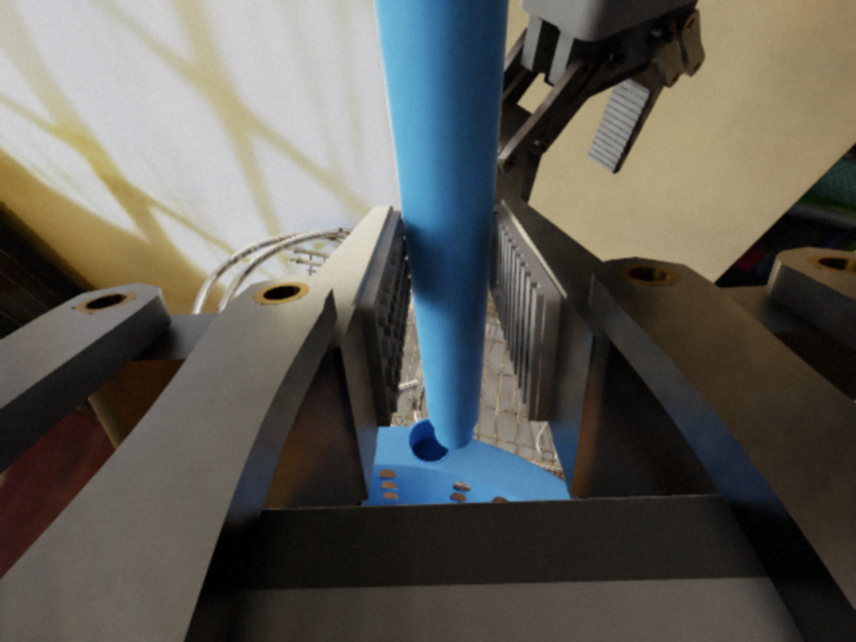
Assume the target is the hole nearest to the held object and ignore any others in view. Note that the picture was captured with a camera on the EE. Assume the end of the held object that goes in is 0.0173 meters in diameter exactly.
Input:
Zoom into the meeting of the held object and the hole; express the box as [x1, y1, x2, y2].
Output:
[370, 330, 530, 490]
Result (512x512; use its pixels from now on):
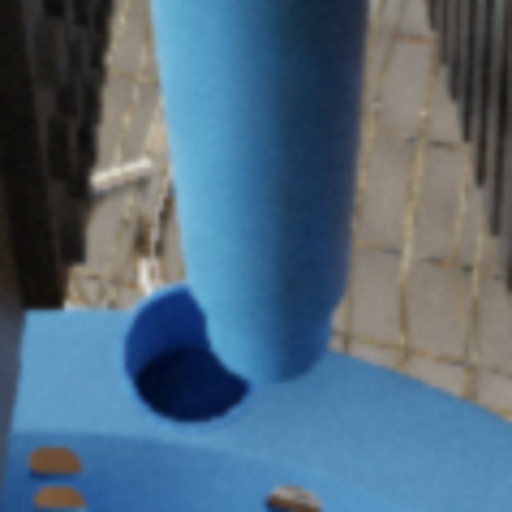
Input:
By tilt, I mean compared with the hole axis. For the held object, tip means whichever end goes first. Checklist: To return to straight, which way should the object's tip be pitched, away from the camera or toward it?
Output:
The tip should be pitched 6° away from the camera.
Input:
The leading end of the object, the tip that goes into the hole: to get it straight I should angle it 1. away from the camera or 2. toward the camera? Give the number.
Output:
1
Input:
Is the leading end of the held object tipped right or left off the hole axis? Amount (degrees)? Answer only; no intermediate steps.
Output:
6° right
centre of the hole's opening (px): [192, 355]
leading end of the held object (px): [269, 326]
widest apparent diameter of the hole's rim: 133 px
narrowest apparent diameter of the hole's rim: 131 px
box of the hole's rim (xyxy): [126, 291, 258, 422]
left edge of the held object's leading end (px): [208, 318]
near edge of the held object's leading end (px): [260, 385]
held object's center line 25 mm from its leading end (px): [267, 237]
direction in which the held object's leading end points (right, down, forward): [0.06, 0.64, 0.76]
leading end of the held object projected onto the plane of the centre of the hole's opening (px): [263, 355]
